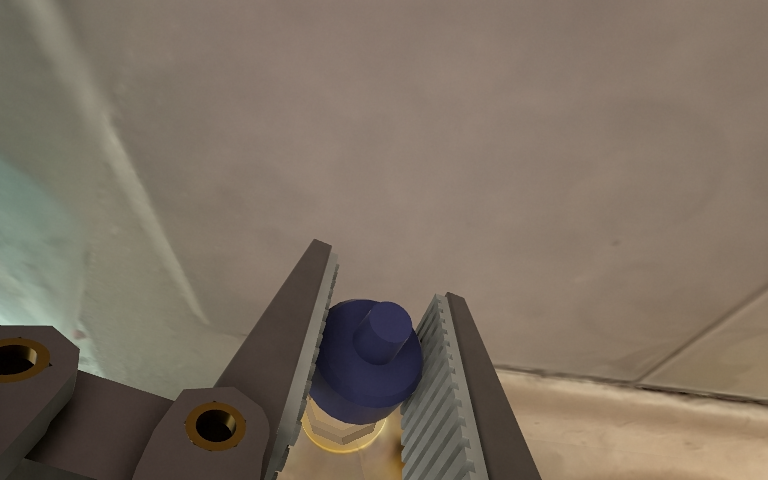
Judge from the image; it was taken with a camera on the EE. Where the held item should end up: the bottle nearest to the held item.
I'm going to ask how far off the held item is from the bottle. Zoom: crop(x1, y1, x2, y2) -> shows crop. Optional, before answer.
crop(280, 260, 500, 480)
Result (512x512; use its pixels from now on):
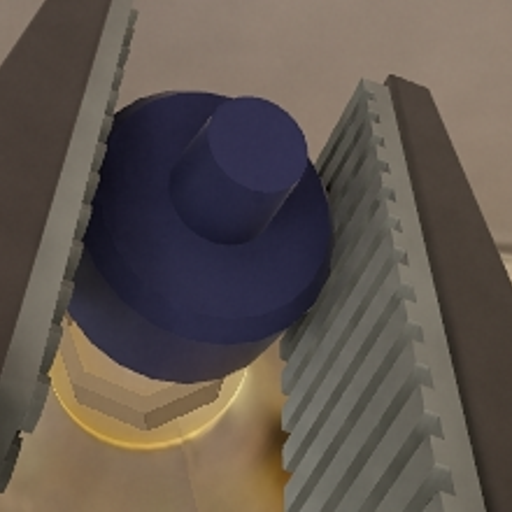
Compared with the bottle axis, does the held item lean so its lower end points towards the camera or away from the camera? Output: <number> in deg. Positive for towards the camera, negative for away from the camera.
2
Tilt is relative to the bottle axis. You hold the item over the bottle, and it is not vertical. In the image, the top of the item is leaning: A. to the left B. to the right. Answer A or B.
B
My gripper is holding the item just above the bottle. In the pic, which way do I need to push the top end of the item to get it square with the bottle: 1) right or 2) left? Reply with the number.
2
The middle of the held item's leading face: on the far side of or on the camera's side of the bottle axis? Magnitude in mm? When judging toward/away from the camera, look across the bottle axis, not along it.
3 mm to the far side
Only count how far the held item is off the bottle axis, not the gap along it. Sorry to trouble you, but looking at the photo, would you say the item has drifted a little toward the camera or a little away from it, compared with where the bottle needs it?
away
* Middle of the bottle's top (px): (148, 308)
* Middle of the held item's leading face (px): (176, 252)
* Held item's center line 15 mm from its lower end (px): (229, 181)
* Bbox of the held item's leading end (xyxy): [50, 139, 293, 384]
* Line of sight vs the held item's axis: 30°
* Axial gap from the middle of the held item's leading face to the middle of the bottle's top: 6 mm
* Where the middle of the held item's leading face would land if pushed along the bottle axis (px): (176, 277)
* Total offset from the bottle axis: 4 mm
